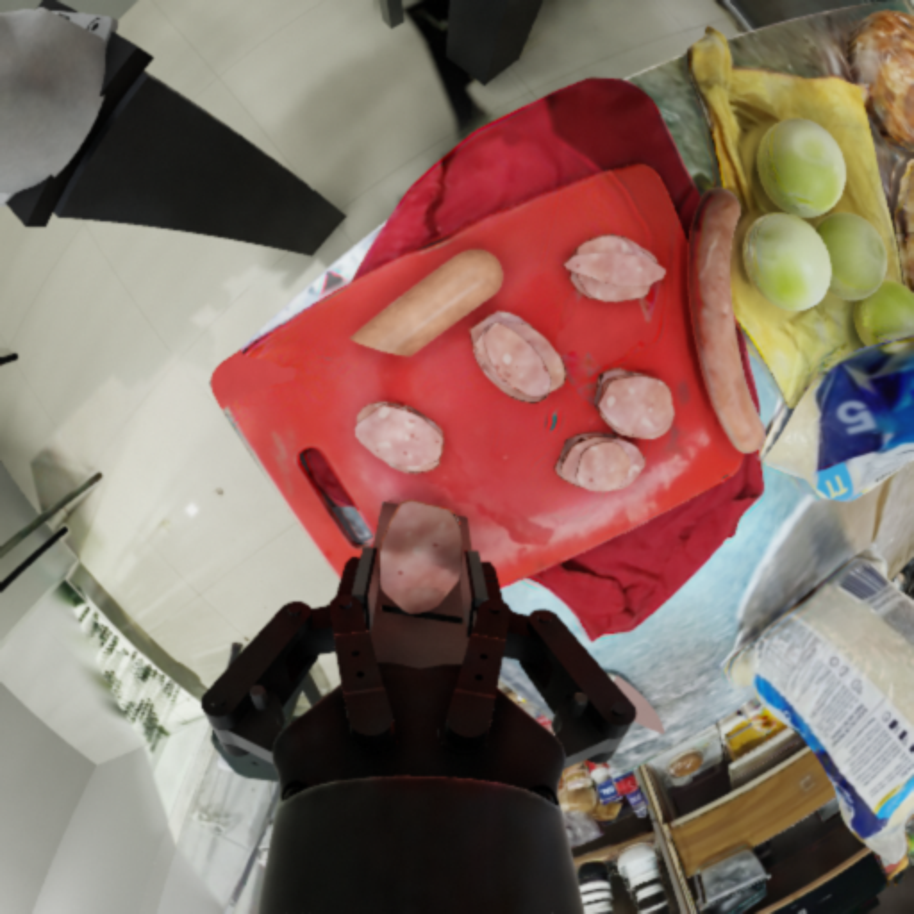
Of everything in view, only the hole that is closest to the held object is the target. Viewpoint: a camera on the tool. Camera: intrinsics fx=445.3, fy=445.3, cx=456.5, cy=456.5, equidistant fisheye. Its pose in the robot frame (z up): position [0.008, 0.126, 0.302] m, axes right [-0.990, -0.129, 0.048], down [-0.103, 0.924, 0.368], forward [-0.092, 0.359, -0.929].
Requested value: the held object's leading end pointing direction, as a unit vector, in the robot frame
[-0.13, 0.99, -0.01]
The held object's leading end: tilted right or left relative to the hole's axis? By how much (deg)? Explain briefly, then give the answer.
Leading end at (423, 611)
50 mm back along its center line: (419, 527)
If it were straight, that would be at (445, 528)
The difference has a component of 24.9 px left
At about 2.25 px/mm, that's 24.9 / 2.25 = 11.1 mm
Its back end leans asin(11.1 / 50) = 13° that way, so its leading end points right
=> 13° right
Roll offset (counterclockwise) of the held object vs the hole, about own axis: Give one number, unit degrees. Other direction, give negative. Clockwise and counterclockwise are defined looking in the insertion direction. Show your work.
Across its leading end, its midline runs from (409, 614) to (437, 607)
Matched to the hole, that would run from (408, 611) to (438, 610)
So it's rolled about 20° counterclockwise
=> +20
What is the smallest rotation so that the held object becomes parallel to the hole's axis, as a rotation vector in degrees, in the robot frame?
[1, 0, -13]
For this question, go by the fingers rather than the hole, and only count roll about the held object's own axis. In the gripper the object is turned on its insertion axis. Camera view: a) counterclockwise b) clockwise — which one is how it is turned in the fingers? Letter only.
a
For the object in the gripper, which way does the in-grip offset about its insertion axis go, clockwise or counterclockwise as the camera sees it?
counterclockwise
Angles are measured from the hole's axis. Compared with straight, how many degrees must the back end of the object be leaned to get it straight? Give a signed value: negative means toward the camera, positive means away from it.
+3°
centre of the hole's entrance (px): (422, 614)
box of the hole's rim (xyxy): [380, 605, 463, 623]
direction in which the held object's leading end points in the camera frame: [0.00, 0.93, 0.38]
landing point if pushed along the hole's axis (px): (422, 617)
